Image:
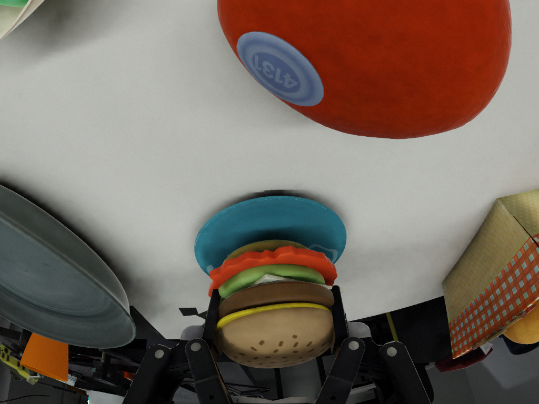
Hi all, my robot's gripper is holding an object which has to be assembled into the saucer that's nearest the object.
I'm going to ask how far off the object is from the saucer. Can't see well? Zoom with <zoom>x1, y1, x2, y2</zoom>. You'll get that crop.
<zoom>130, 144, 390, 404</zoom>
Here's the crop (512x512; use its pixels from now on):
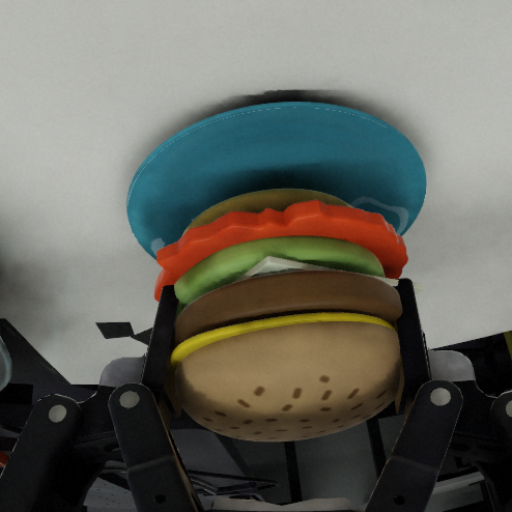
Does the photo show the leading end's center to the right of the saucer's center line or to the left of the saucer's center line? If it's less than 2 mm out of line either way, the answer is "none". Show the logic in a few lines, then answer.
Leading end at x=272, y=239, saucer at x=282, y=216
Gap along the axis ≈ 3.2 mm
Pushed straight in, it lands at x=271, y=231
Its miss has a component of 12.6 px to the left
Scale that way ≈ 3.02 px/mm
Offset = 12.6 / 3.02 = 4.2 mm
Final answer: Left
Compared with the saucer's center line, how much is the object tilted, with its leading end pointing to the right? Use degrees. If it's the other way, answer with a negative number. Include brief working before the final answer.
Leading end at x=272, y=239
50 mm back along its center line: x=290, y=382
If it were straight, that would be at x=291, y=381
The difference has a component of 0.7 px to the left
At about 3.53 px/mm, that's 0.7 / 3.53 = 0.2 mm
Its tail end leans asin(0.2 / 50) = 0° that way
Final answer: 0
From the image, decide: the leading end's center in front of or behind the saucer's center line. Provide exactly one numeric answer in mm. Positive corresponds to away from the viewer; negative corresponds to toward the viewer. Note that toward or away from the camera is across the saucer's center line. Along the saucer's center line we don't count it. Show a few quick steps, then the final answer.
Leading end at x=272, y=239, saucer at x=282, y=216
Gap along the axis ≈ 3.2 mm
Pushed straight in, it lands at x=271, y=231
Its miss has a component of 13.3 px away from the viewer
Scale that way ≈ 1.71 px/mm
Offset = 13.3 / 1.71 = 7.8 mm
Final answer: +7.8
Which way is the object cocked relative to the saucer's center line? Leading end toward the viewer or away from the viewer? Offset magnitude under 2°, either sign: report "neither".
neither
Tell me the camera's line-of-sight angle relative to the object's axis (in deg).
58
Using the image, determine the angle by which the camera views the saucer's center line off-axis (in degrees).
54
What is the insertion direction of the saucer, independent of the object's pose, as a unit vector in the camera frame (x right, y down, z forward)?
[-0.11, -0.68, 0.73]
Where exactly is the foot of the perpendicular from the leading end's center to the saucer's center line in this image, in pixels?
x=283, y=224
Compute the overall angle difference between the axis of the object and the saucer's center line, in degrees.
1
